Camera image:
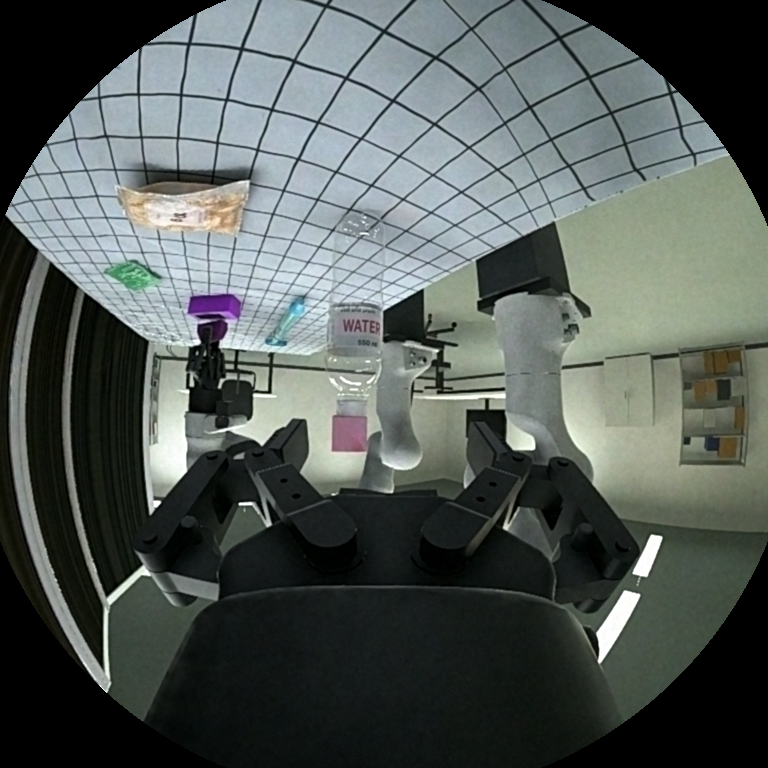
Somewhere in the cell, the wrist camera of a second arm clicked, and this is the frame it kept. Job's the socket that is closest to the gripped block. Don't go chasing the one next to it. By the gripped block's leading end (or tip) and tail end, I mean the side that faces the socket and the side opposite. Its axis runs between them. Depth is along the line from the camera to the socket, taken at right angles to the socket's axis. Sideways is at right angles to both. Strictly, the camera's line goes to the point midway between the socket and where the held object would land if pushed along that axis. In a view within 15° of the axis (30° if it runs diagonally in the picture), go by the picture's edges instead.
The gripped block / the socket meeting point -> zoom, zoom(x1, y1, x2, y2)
zoom(170, 290, 270, 390)
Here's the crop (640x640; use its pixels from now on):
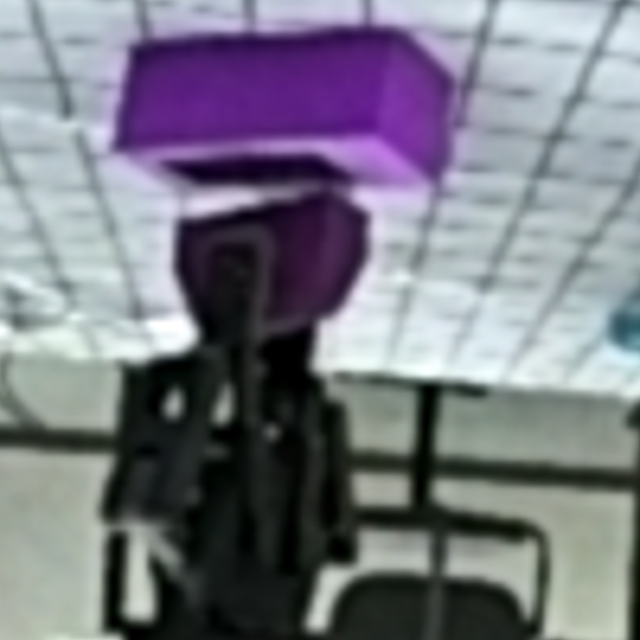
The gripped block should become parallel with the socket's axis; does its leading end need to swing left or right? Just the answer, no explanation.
Right
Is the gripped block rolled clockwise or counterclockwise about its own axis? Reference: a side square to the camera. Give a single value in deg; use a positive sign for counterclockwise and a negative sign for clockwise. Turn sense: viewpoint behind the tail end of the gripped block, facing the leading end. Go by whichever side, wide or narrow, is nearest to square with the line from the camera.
+30
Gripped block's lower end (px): (272, 215)
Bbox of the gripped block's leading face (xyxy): [172, 187, 372, 242]
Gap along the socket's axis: 14.3 mm
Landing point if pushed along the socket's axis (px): (278, 173)
